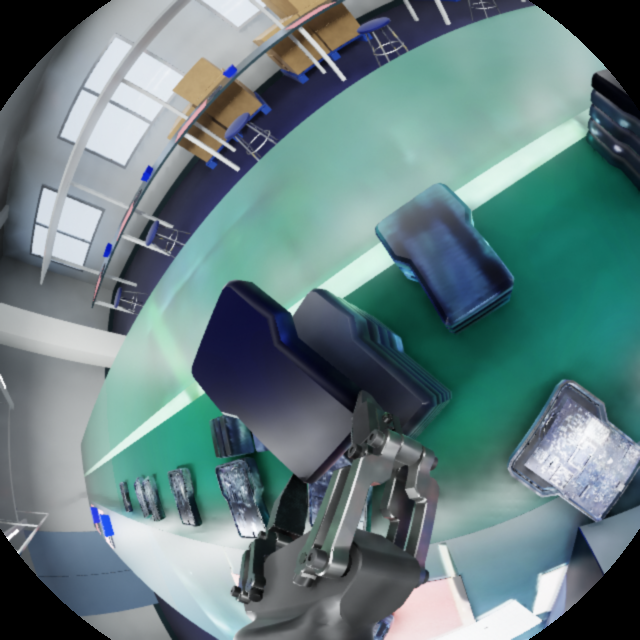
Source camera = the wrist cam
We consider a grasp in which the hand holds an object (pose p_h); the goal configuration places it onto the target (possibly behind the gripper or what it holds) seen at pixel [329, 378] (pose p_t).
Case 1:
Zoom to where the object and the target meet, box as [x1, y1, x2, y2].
[170, 200, 490, 520]
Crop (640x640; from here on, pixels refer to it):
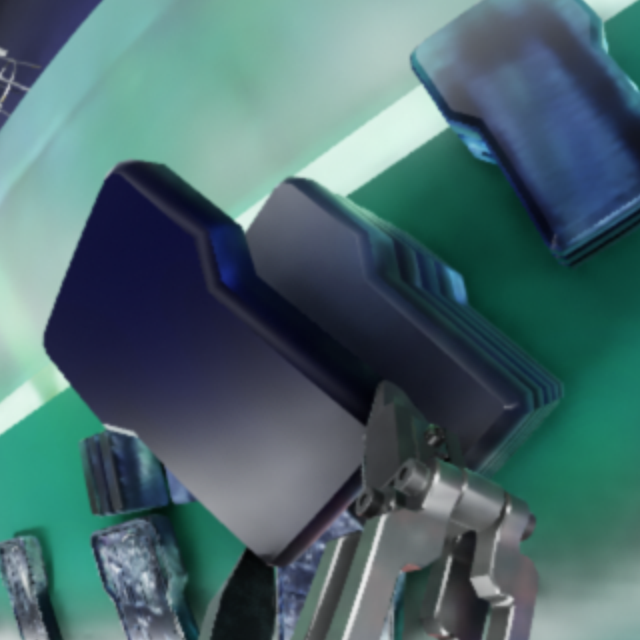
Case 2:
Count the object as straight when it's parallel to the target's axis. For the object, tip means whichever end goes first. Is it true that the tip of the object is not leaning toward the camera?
Yes
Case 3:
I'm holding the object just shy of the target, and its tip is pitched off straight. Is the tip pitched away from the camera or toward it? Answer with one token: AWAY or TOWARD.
AWAY
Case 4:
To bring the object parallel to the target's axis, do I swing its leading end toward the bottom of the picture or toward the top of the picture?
Down
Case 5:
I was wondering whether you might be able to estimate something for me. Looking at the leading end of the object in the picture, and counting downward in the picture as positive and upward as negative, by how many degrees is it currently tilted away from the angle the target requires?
-14°
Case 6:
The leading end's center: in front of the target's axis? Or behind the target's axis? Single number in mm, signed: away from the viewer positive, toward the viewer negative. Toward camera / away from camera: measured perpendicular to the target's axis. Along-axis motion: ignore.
30
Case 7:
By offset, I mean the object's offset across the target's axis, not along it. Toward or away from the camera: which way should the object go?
Toward the camera
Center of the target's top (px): x=318, y=356
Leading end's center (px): x=214, y=362
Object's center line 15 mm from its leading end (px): x=189, y=371
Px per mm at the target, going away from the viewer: 2.2
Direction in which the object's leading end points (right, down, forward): [0.45, -0.02, 0.89]
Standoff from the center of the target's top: 26 mm
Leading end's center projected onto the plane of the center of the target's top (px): x=257, y=365
